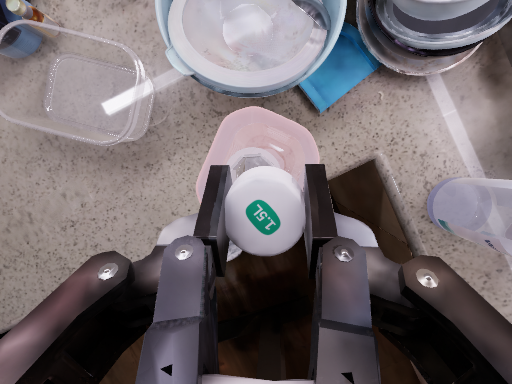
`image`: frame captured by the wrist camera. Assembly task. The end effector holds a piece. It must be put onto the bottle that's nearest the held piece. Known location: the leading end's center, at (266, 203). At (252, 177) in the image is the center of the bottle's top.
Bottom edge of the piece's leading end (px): (266, 239)
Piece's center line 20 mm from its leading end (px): (263, 217)
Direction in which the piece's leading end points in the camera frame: [0.07, -0.21, 0.97]

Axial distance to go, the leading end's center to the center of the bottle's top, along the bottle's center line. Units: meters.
Hard to tell from nearly end-on: roughly 0.0160 to 0.0320 m. A side view would settle it.
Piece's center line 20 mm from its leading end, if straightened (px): (265, 210)
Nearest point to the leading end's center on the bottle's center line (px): (248, 180)
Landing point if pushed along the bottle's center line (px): (266, 195)

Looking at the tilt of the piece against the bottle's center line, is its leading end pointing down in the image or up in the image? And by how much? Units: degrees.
Up, 7°

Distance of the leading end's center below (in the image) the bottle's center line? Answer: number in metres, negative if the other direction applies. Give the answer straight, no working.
0.0094
